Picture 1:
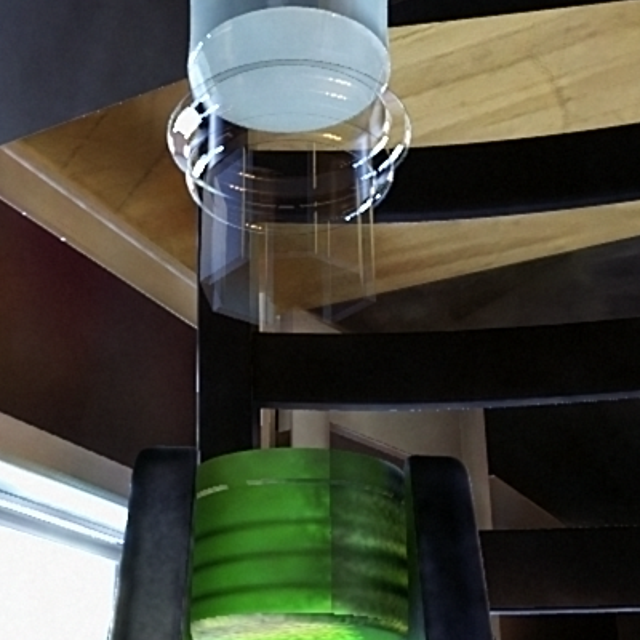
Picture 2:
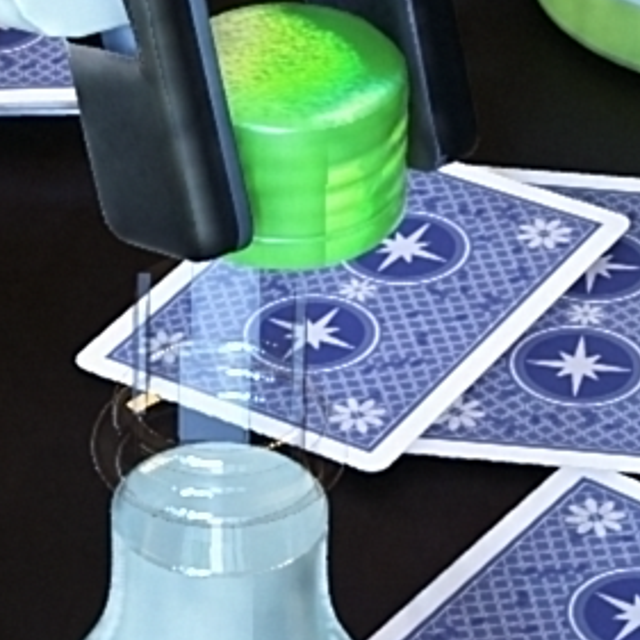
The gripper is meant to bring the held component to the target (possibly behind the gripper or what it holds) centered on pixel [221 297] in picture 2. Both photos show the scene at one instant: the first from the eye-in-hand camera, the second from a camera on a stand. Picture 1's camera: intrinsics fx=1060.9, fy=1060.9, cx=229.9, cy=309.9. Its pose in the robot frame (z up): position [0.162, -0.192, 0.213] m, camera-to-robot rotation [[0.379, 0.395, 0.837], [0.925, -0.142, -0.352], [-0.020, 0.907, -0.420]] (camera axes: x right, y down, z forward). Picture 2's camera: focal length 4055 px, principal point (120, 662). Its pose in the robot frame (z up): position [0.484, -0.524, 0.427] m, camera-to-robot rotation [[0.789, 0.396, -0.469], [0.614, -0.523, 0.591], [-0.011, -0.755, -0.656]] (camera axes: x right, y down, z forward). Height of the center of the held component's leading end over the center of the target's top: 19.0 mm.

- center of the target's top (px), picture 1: (289, 292)
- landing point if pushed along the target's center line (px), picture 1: (295, 331)
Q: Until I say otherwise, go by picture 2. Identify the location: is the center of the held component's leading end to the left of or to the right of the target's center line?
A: right
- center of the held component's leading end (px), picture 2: (285, 202)
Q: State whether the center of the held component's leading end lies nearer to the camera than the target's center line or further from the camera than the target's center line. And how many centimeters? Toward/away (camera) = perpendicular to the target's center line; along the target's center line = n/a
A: nearer, 0.9 cm
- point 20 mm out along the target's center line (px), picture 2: (222, 147)
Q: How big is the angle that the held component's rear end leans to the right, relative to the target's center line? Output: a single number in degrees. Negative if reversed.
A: 0
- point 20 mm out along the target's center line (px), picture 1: (289, 462)
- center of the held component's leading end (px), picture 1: (295, 481)
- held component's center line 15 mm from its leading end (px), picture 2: (286, 82)
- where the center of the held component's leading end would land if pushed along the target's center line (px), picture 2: (282, 345)
